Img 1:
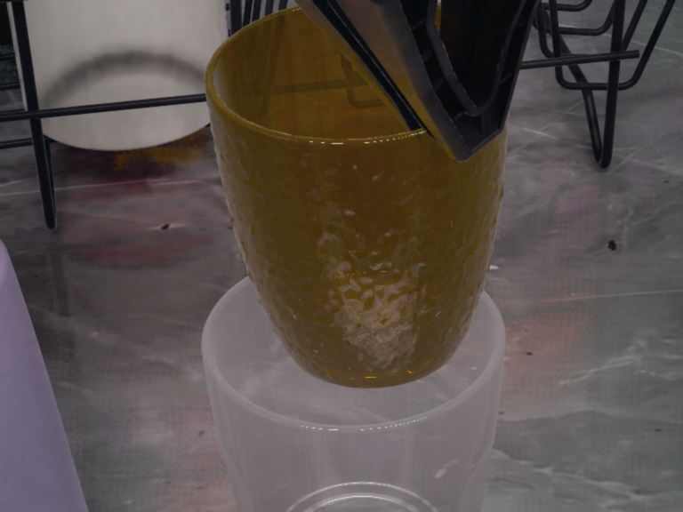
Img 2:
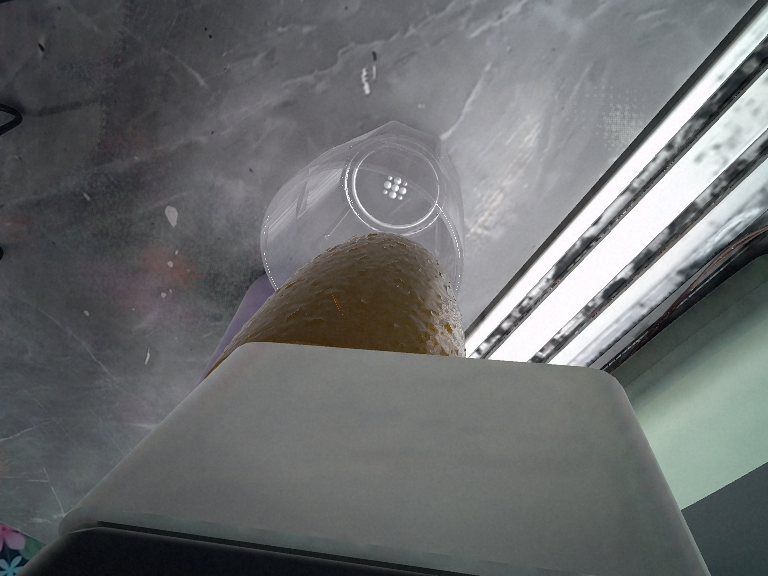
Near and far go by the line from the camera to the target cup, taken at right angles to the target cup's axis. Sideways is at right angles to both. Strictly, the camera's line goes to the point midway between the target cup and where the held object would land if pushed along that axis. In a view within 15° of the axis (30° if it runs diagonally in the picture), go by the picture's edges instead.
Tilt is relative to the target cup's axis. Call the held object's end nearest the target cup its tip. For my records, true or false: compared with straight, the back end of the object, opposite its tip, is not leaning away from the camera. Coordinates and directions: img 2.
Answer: False
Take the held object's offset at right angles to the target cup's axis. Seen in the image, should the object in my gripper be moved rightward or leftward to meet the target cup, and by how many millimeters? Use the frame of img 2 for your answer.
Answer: Leftward, 14.1 mm
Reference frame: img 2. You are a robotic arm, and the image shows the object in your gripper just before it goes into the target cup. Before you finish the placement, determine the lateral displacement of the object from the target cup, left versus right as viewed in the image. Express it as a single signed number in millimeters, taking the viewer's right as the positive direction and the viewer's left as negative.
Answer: +14.1 mm
